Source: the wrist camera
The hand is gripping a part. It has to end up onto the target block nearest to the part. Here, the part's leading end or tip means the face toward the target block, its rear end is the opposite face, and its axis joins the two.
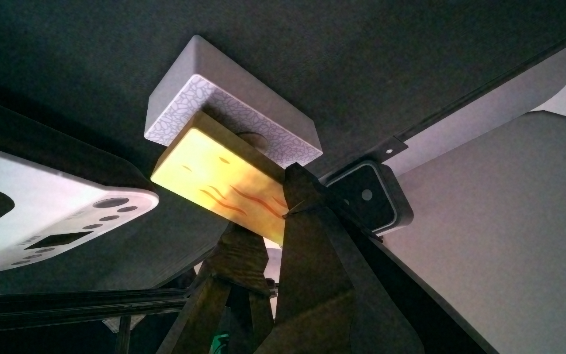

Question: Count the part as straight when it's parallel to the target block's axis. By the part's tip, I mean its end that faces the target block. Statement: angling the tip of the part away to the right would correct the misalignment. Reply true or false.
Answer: false
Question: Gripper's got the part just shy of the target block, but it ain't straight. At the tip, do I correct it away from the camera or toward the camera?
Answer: Toward
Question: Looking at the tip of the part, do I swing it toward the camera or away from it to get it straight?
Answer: Toward
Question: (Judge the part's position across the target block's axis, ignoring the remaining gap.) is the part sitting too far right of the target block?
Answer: yes
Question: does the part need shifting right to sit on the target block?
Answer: no
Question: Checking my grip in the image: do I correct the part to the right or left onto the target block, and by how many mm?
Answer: Left, 5.8 mm
